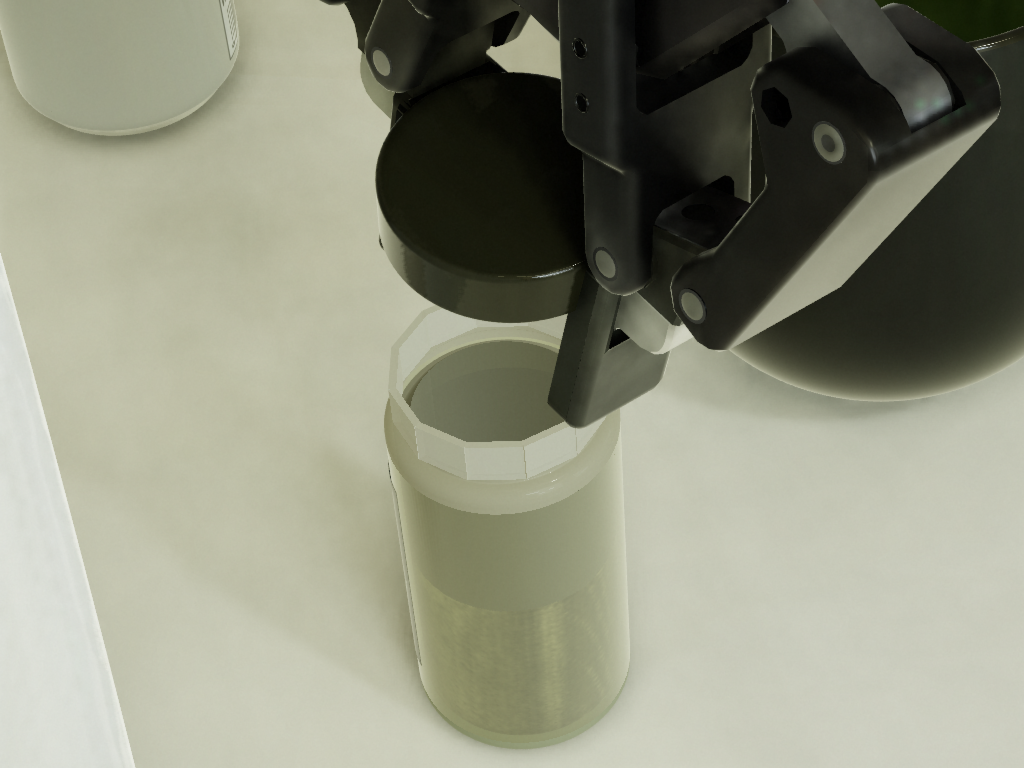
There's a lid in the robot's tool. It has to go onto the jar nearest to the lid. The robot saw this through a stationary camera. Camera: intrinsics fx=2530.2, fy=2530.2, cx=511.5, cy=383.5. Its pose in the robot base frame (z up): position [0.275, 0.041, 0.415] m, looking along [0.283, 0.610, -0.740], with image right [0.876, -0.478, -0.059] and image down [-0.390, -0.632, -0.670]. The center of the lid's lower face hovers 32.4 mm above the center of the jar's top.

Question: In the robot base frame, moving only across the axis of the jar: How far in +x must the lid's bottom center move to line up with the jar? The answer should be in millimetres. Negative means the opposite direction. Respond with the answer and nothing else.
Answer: -6
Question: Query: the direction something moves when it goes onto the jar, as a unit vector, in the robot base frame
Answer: [0.00, 0.00, -1.00]
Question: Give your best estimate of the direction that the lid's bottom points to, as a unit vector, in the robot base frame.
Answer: [0.01, 0.12, -0.99]
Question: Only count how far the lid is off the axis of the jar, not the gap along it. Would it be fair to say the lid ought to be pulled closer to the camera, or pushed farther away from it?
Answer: pulled
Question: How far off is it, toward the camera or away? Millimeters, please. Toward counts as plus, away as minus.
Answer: -3 mm
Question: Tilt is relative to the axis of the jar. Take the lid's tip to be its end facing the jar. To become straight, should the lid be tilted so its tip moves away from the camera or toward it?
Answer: It should be tilted so its tip moves toward the camera.
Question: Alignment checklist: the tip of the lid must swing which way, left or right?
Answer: right
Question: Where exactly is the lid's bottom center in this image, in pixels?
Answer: (512, 217)
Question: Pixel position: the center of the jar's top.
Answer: (496, 365)
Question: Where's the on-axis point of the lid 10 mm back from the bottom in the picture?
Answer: (511, 178)
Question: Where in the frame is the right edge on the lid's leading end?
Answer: (646, 208)
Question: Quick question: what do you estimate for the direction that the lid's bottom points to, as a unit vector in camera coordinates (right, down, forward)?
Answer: [0.01, 0.58, 0.81]
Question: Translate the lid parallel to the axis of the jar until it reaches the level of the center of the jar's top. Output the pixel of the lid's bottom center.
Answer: (523, 349)
